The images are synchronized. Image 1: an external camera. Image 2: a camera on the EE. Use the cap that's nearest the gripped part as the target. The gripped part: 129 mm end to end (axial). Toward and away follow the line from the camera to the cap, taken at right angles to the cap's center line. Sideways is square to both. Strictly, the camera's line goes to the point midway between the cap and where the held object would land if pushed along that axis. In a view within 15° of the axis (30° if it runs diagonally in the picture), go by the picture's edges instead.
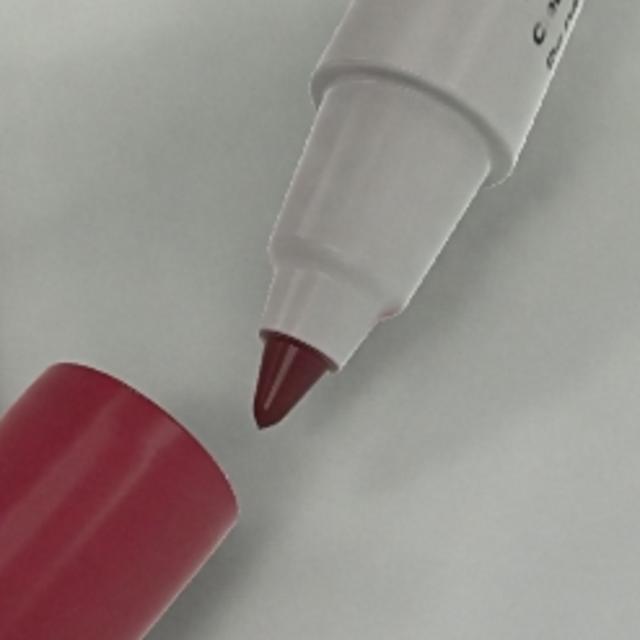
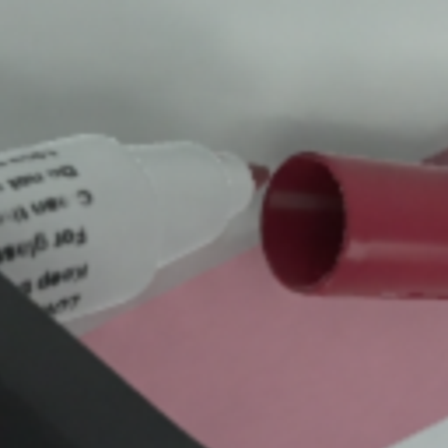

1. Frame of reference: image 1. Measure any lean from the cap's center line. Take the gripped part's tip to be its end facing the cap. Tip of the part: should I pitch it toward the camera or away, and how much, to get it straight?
Toward, 13°
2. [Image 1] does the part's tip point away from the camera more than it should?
yes
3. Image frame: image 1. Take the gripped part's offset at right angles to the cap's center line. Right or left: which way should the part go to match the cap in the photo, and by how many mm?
Left, 5.3 mm
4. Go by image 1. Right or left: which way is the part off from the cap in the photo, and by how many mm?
Right, 5.3 mm
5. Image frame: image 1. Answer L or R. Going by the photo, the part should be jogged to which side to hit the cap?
L
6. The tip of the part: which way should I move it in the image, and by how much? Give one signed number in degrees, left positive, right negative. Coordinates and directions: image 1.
11°
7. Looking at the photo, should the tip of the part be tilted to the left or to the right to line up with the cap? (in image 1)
To the left.
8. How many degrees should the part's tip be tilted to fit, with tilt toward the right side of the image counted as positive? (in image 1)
-11°
